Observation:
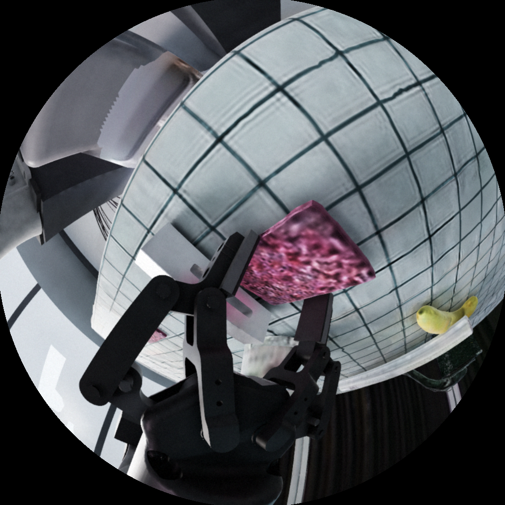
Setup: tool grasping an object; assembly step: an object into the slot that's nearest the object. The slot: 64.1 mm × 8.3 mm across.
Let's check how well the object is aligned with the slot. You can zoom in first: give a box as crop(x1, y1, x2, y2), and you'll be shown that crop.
crop(130, 200, 420, 490)
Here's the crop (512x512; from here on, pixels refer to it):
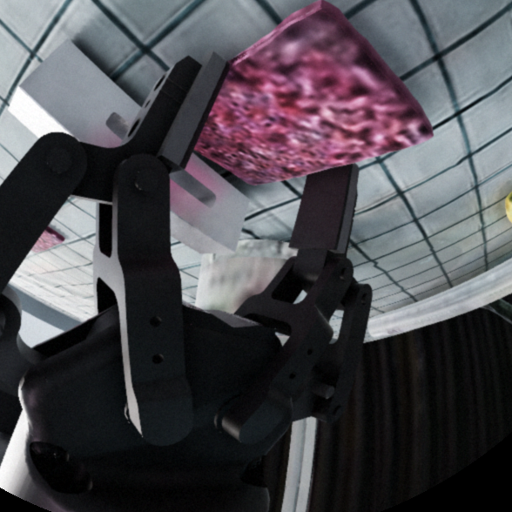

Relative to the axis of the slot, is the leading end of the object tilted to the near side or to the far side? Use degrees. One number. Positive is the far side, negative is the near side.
+11

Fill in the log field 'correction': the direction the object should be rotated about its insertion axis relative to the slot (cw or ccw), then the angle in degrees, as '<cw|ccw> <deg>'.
cw 4

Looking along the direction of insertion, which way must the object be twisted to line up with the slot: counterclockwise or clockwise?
clockwise

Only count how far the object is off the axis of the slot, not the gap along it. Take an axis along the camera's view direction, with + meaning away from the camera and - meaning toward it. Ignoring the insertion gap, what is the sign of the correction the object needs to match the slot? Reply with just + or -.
-

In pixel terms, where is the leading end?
(207, 154)

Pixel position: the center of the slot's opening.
(165, 164)

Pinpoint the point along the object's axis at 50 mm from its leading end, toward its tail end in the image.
(283, 125)

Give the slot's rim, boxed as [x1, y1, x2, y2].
[106, 112, 216, 207]

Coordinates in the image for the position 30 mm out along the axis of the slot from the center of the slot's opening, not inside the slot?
(213, 147)

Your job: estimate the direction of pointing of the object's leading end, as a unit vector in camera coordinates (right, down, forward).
[-0.55, 0.35, 0.76]

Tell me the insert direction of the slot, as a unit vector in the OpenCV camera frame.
[-0.69, 0.37, 0.62]

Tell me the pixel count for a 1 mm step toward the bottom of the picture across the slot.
2.3

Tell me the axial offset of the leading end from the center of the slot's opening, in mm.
5 mm

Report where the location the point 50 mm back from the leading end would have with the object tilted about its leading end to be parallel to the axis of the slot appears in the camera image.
(297, 121)

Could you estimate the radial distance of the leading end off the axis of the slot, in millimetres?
21 mm
